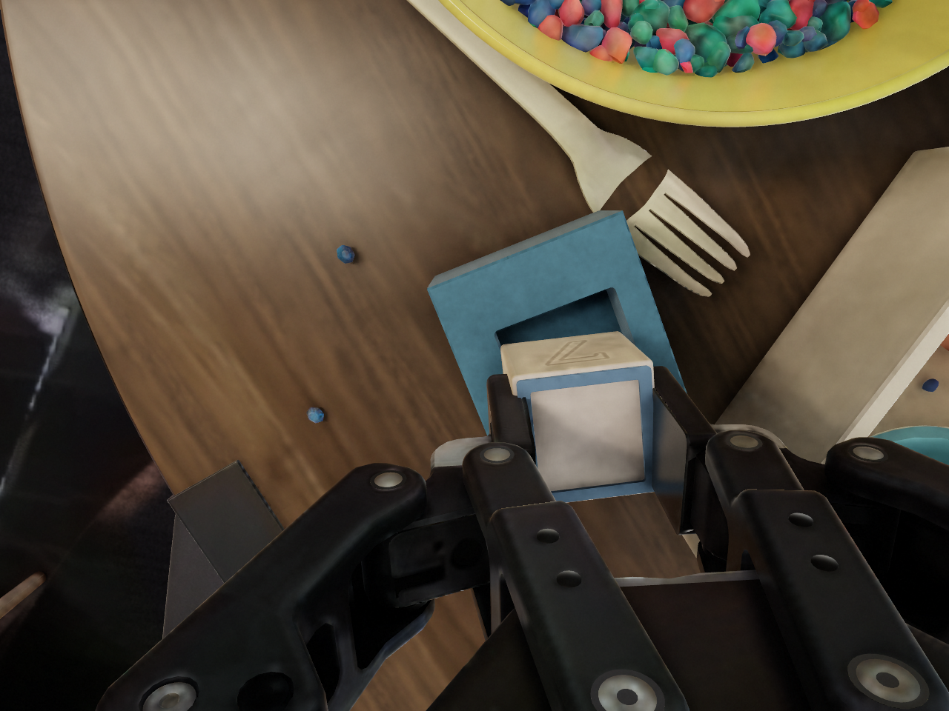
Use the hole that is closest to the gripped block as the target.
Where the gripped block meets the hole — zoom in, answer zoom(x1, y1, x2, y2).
zoom(320, 180, 710, 570)
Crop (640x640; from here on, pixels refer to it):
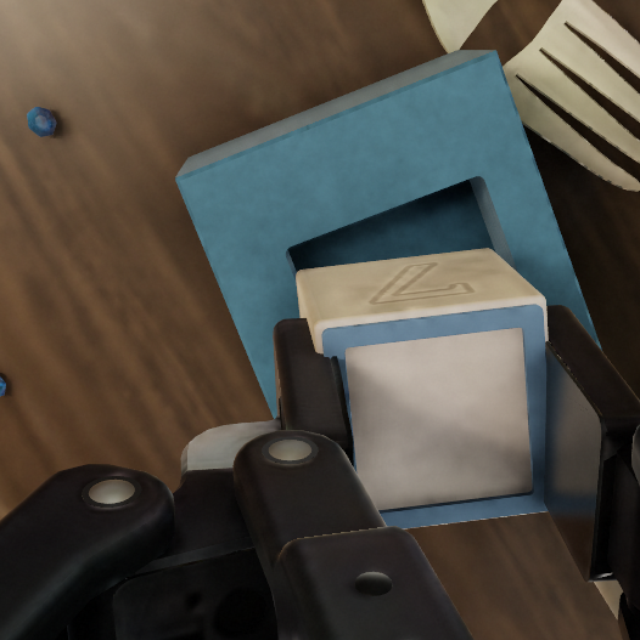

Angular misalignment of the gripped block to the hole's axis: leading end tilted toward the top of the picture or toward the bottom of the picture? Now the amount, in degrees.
3° up

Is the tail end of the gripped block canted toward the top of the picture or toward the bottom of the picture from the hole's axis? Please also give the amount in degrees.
3° down
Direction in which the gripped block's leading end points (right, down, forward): [-0.06, -0.24, 0.97]

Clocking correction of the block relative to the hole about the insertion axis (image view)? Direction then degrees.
CCW 15 deg
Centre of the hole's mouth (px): [418, 308]

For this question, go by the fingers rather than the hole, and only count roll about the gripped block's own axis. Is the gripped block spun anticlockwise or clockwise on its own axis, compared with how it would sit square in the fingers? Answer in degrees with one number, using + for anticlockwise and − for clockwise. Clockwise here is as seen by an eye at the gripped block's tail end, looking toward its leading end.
4
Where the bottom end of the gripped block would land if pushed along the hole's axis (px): [394, 336]
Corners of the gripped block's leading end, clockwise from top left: [294, 269], [492, 244], [505, 432], [314, 457]

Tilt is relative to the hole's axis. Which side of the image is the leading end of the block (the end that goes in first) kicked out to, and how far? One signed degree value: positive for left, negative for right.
3°

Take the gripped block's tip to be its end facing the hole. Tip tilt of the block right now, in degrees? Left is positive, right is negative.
+3°
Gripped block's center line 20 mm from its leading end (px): [427, 395]

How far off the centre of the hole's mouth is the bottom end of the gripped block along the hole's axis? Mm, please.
Hard to tell when looking along the axis: about 6 to 26 mm. A look from the side would settle it.
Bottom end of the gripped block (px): [402, 352]

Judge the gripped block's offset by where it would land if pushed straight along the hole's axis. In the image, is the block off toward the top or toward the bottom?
Bottom

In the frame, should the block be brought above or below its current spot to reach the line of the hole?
Above
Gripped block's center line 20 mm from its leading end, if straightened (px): [419, 389]

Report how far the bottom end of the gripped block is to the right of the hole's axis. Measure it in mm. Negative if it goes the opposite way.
-3.8

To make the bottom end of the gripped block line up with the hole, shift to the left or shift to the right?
Right
